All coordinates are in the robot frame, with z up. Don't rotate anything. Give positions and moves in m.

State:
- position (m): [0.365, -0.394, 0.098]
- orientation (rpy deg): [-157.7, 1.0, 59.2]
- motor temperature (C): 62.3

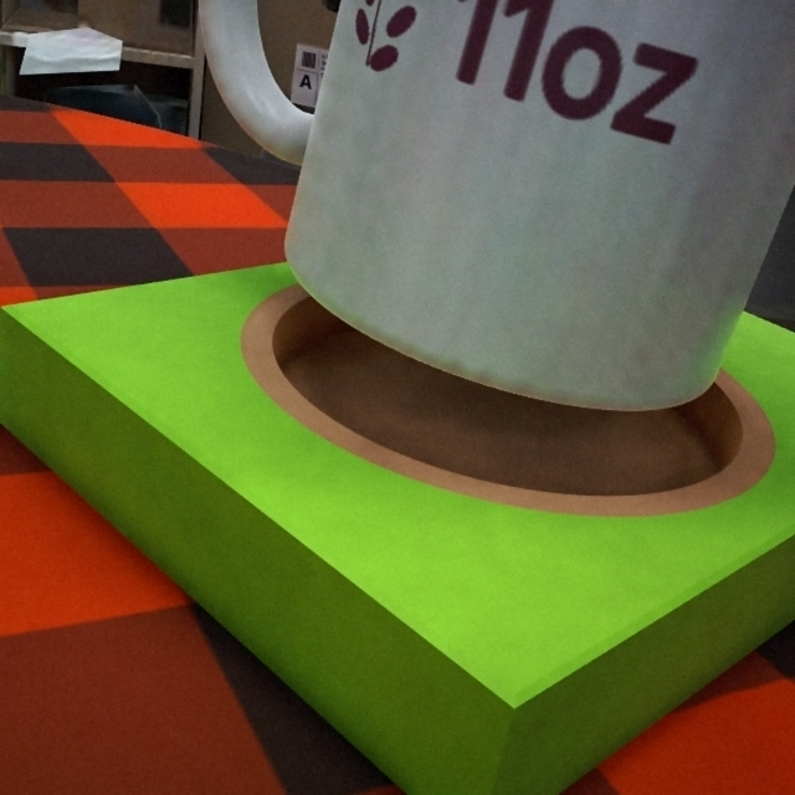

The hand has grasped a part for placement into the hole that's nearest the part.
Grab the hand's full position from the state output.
[0.365, -0.394, 0.098]
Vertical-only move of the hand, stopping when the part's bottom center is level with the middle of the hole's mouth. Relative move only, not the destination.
[0.000, 0.000, -0.006]
